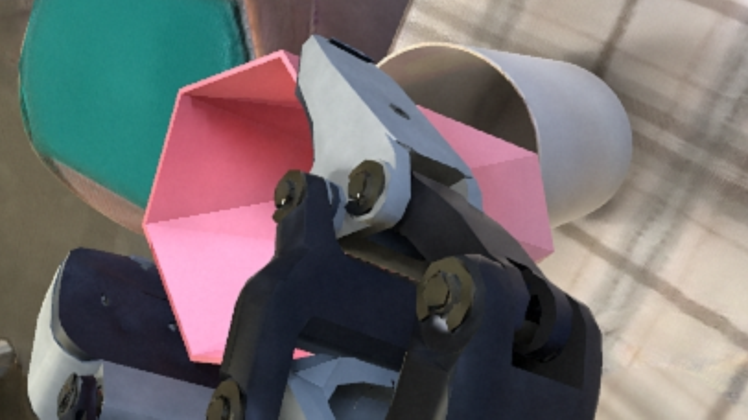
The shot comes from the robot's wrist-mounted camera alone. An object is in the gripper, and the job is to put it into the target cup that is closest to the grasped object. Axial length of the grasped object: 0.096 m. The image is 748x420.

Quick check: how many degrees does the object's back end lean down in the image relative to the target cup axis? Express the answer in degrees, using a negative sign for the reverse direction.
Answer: -6.3

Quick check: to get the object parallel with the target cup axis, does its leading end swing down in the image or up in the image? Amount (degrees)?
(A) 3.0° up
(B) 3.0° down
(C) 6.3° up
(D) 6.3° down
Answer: C

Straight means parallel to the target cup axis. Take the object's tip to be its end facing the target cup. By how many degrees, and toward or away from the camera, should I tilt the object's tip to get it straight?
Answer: 3.0 degrees, away from the camera.

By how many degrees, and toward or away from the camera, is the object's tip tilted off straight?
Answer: 3.0 degrees, toward the camera.

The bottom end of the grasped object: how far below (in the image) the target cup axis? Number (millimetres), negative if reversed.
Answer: 20

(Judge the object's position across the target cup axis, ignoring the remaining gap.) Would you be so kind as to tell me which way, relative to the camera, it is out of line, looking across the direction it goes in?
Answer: Toward the camera
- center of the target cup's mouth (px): (431, 151)
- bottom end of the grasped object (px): (470, 210)
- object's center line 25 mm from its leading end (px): (424, 210)
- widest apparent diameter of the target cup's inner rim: 216 px
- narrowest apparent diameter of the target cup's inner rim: 192 px
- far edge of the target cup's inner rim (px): (345, 168)
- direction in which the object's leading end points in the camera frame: [0.75, 0.12, 0.65]
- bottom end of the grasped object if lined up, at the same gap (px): (423, 152)
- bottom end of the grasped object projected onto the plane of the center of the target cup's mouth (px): (477, 208)
